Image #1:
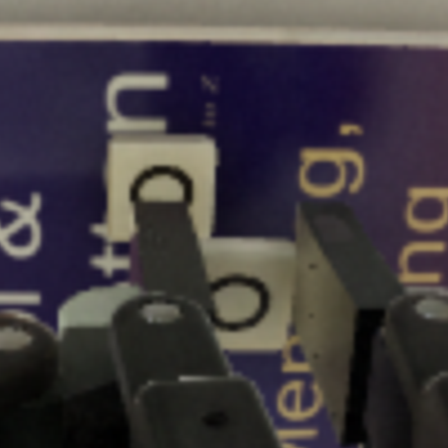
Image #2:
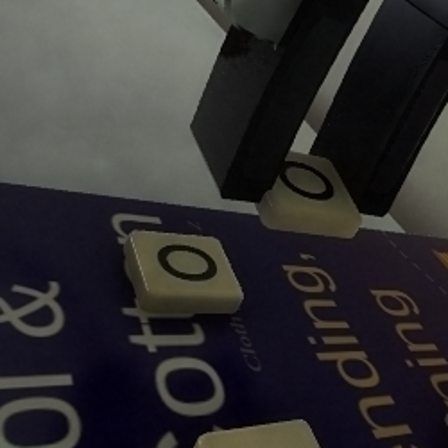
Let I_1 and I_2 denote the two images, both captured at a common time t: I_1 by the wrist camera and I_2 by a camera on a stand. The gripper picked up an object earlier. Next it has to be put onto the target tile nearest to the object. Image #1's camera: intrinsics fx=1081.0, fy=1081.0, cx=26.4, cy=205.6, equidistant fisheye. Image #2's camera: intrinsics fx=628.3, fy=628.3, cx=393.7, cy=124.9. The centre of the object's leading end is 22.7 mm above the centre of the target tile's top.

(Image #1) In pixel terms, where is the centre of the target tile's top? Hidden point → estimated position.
(162, 193)

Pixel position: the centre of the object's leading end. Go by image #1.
(232, 289)

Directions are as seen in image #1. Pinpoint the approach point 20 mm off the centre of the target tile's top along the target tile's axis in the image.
(173, 234)

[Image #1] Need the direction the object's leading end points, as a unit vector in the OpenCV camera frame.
[0.03, -0.46, 0.89]

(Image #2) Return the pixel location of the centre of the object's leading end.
(295, 198)

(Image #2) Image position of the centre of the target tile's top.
(187, 261)

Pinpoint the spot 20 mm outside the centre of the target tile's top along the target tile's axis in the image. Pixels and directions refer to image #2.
(227, 176)

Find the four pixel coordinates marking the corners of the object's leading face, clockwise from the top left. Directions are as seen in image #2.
(235, 157), (321, 173), (356, 240), (263, 229)

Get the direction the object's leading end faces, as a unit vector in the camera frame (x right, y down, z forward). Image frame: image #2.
[-0.51, 0.79, 0.35]

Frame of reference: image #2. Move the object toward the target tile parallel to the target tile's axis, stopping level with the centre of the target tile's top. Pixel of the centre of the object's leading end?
(246, 293)

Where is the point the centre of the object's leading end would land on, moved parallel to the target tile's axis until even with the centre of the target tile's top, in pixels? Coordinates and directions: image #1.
(213, 237)

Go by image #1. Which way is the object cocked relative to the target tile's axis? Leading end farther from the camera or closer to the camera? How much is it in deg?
Closer, 6°

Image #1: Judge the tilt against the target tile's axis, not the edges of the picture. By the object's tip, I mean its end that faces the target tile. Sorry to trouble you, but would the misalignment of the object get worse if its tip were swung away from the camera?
No

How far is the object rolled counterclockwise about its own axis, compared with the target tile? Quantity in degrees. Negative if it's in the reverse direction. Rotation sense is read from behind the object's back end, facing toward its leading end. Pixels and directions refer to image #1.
-1

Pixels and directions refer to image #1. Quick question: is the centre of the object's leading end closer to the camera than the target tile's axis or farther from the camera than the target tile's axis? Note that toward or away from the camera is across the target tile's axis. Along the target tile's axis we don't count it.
Farther

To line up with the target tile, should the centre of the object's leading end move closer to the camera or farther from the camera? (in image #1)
Closer

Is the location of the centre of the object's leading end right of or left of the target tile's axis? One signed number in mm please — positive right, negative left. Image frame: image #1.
6

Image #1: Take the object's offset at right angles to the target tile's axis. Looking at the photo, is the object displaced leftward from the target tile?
No

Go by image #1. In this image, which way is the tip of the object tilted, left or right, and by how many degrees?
Right, 3 degrees

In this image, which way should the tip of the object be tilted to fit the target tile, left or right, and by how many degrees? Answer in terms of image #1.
Left, 3 degrees
